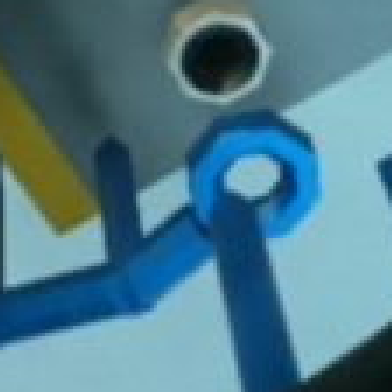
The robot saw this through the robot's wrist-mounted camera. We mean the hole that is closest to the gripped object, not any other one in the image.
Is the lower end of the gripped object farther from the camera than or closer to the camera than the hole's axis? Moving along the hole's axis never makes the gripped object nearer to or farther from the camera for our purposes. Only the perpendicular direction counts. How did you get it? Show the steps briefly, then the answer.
Leading end at (229, 199), hole at (255, 186)
Gap along the axis ≈ 7.1 mm
Pushed straight in, it lands at (221, 168)
Its miss has a component of 25.8 px closer to the camera
Scale that way ≈ 6.97 px/mm
Offset = 25.8 / 6.97 = 3.7 mm
Answer: closer

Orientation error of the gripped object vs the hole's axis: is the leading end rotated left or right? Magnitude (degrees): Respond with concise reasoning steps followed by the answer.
Leading end at (229, 199)
30 mm back along its center line: (265, 357)
If it were straight, that would be at (269, 357)
The difference has a component of 3.7 px left
At about 9.92 px/mm, that's 3.7 / 9.92 = 0.4 mm
Its rear end leans asin(0.4 / 30) = 1° that way, so its leading end points right
Answer: 1 degree right

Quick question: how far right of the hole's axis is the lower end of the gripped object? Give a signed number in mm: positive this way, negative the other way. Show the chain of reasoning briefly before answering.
Leading end at (229, 199), hole at (255, 186)
Gap along the axis ≈ 7.1 mm
Pushed straight in, it lands at (221, 168)
Its miss has a component of 28.5 px left
Scale that way ≈ 8.16 px/mm
Offset = 28.5 / 8.16 = 3.5 mm
Answer: -3.5
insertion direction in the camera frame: [-0.16, -0.38, 0.91]
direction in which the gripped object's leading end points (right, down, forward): [-0.15, -0.38, 0.91]
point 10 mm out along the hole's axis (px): (268, 230)
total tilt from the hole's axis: 1 degree
